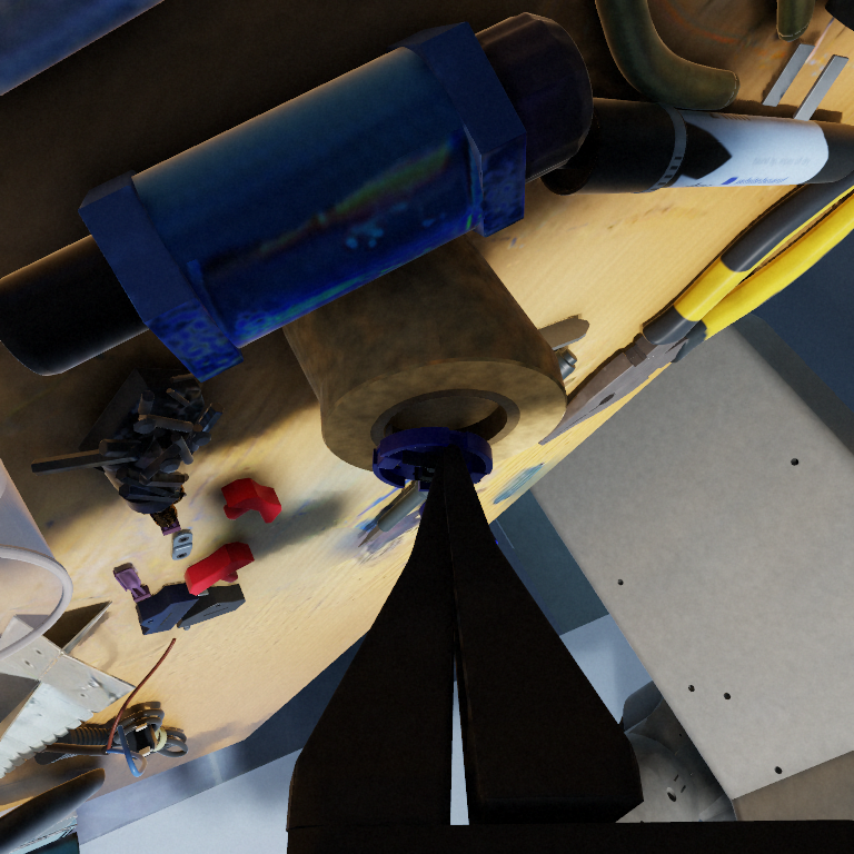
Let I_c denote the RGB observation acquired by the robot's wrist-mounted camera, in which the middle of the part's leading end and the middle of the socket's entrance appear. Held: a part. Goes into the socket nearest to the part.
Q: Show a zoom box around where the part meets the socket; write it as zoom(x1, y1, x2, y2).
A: zoom(300, 330, 560, 590)
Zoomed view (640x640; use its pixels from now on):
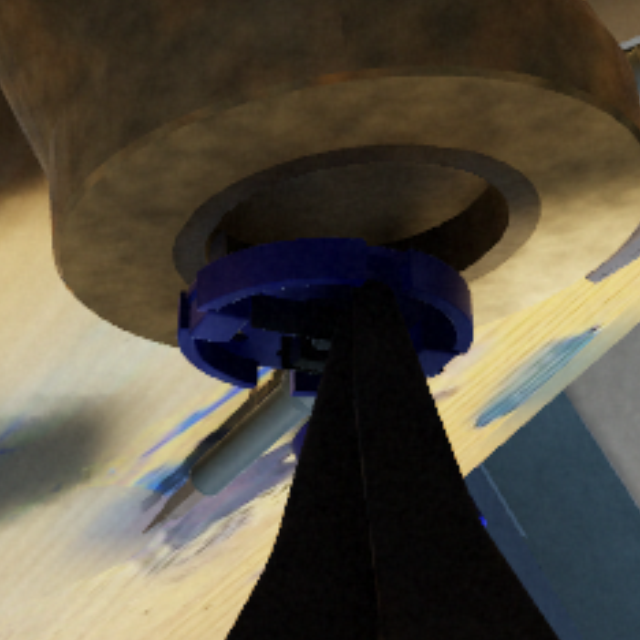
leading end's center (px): [324, 257]
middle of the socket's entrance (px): [357, 239]
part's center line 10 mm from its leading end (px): [325, 354]
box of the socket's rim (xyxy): [204, 162, 508, 305]
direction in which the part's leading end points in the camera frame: [-0.01, -0.89, 0.46]
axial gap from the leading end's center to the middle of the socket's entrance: 2.9 mm
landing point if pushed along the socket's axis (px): [320, 230]
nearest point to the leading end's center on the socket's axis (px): [361, 265]
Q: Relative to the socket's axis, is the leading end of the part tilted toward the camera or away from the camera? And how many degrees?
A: away, 1 degree
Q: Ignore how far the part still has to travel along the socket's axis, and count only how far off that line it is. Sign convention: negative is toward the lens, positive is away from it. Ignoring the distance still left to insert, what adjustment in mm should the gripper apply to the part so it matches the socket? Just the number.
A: 3.0
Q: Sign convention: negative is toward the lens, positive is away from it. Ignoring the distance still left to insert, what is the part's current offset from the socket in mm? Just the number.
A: -3.0
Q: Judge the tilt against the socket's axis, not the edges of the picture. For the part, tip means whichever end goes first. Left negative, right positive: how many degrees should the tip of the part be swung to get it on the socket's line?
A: -6°
